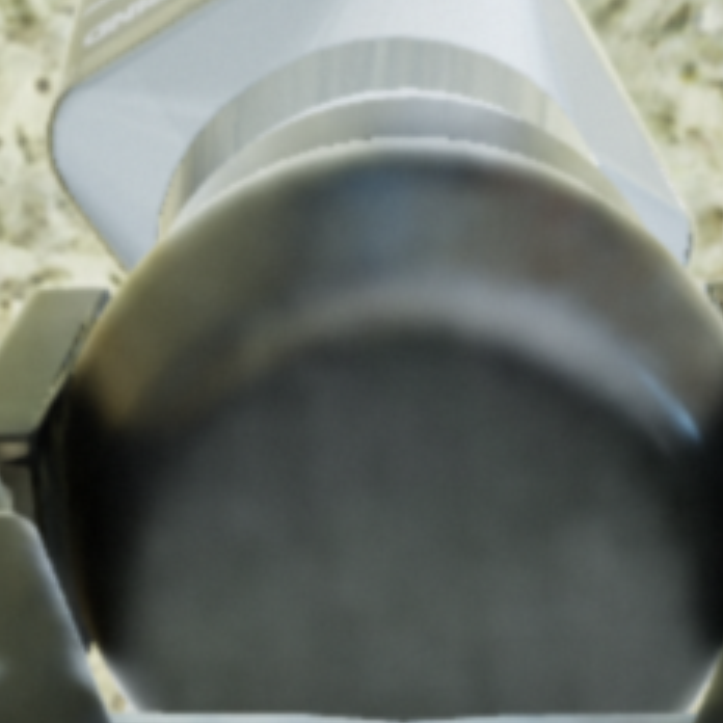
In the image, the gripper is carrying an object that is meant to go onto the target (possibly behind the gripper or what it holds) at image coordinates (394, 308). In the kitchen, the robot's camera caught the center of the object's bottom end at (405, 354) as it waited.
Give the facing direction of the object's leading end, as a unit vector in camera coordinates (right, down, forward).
[0.06, -0.38, 0.92]
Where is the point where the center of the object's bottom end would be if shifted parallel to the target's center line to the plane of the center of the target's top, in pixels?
(400, 325)
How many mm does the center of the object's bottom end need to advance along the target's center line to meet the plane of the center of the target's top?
5.7 mm
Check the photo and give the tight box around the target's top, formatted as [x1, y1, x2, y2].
[163, 88, 625, 505]
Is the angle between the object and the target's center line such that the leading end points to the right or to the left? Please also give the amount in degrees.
Right, 4°
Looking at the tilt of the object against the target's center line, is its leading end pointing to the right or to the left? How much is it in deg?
Right, 4°
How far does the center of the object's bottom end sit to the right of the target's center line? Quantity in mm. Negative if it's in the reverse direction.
+0.2
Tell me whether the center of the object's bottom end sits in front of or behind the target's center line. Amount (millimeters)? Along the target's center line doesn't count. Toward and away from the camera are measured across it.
Behind, 1.8 mm
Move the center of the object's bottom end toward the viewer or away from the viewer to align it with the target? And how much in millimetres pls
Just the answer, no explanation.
Toward, 1.8 mm
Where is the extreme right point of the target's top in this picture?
(627, 266)
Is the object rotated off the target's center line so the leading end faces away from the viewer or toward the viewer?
Away
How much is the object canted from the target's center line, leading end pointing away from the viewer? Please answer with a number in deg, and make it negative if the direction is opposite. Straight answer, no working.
+6
